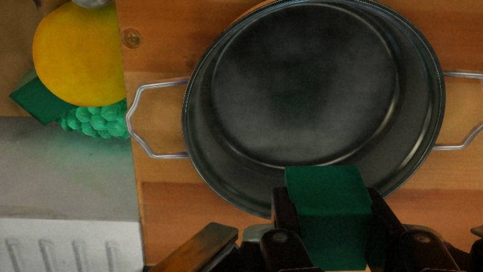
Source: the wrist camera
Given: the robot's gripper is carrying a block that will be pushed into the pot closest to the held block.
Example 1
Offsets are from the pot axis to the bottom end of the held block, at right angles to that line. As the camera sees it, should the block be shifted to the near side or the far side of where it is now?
the near side
